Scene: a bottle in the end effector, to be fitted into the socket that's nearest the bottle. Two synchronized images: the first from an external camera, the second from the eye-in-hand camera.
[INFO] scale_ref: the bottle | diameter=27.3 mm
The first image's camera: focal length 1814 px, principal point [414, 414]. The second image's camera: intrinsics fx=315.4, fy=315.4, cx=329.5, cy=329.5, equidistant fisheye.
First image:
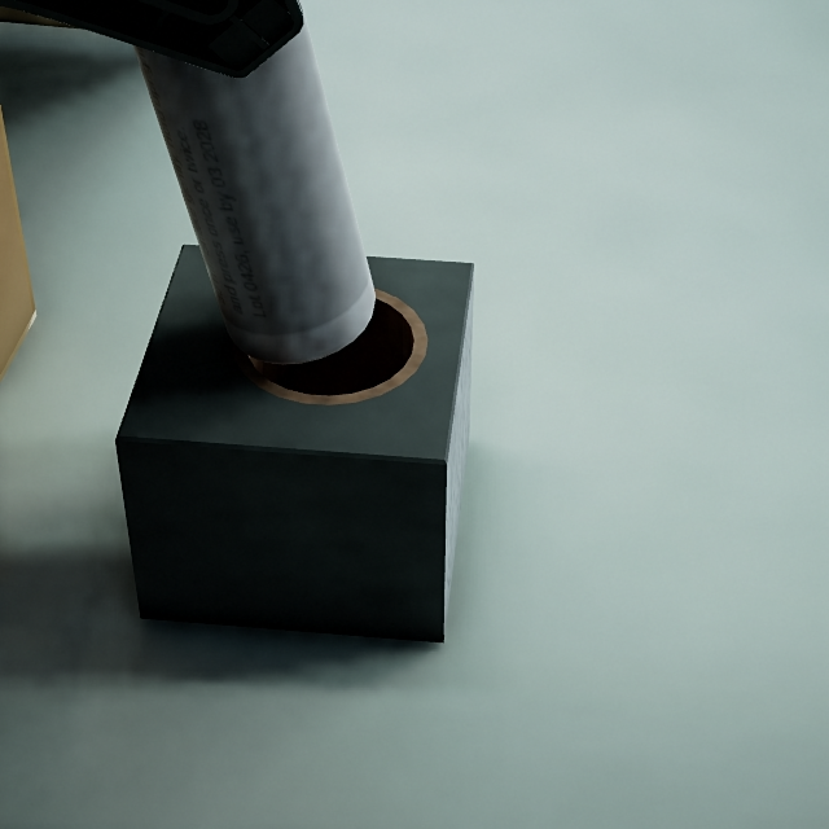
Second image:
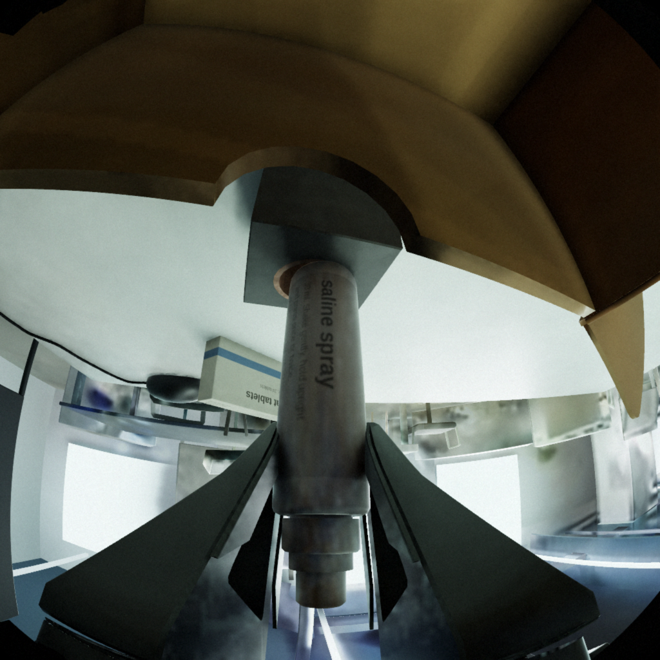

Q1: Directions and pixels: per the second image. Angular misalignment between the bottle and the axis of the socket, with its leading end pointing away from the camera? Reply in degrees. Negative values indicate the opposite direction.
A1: 11

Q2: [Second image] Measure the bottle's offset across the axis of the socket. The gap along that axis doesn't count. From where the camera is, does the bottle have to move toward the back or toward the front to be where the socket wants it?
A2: back

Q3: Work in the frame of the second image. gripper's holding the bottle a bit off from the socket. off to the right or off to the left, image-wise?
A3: to the right

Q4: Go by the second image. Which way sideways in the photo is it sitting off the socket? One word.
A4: right
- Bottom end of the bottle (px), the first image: [303, 319]
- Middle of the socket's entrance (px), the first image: [330, 341]
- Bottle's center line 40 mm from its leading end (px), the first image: [250, 135]
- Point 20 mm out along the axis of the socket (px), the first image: [327, 250]
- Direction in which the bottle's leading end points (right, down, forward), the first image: [0.18, 0.72, 0.67]
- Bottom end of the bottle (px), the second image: [323, 283]
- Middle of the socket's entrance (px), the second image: [313, 284]
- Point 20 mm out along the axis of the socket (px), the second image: [312, 325]
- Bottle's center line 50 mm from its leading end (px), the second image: [321, 392]
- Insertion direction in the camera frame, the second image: [0.00, -0.90, 0.44]
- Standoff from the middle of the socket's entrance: 2.2 mm
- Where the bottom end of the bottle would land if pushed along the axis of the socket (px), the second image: [323, 278]
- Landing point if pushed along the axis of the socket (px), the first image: [304, 328]
